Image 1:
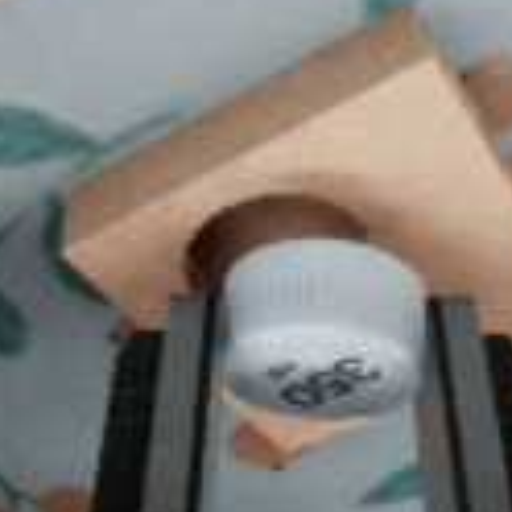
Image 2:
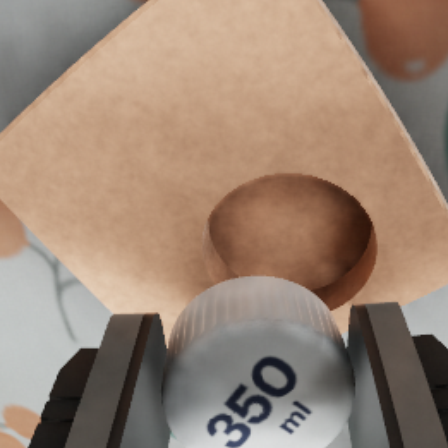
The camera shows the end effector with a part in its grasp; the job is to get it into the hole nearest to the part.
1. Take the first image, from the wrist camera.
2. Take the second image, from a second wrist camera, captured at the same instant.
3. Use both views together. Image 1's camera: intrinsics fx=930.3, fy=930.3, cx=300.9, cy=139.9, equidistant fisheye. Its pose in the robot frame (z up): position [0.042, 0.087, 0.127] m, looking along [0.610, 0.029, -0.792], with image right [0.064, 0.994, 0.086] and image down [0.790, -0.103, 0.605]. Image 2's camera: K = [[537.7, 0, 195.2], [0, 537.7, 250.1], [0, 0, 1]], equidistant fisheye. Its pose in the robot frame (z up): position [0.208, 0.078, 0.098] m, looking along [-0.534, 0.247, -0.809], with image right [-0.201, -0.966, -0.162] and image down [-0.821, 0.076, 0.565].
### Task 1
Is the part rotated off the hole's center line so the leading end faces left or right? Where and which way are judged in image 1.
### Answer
Right
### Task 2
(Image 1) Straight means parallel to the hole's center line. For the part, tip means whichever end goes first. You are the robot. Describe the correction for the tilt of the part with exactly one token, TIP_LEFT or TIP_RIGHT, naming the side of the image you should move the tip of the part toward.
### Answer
TIP_LEFT
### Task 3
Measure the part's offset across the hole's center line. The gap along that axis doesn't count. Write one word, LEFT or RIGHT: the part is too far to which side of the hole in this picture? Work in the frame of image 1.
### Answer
RIGHT
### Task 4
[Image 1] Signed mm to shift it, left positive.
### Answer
6.6 mm
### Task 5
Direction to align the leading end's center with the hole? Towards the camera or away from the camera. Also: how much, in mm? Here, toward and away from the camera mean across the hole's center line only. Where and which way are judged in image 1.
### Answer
Away, 9.2 mm
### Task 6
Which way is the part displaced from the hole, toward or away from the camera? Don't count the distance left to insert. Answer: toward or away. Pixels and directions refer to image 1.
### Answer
toward
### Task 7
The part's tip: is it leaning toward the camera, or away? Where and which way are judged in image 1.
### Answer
toward
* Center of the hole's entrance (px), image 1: (279, 266)
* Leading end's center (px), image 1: (324, 294)
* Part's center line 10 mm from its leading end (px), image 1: (321, 353)
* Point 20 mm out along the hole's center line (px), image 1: (288, 359)
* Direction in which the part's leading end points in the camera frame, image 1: [0.07, -0.75, 0.65]
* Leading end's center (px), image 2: (254, 353)
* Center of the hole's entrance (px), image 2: (289, 253)
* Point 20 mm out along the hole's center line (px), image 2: (286, 328)
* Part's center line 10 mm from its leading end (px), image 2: (258, 388)
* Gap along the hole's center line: 15.9 mm
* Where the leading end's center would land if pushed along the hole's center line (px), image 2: (261, 295)
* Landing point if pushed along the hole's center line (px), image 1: (314, 222)
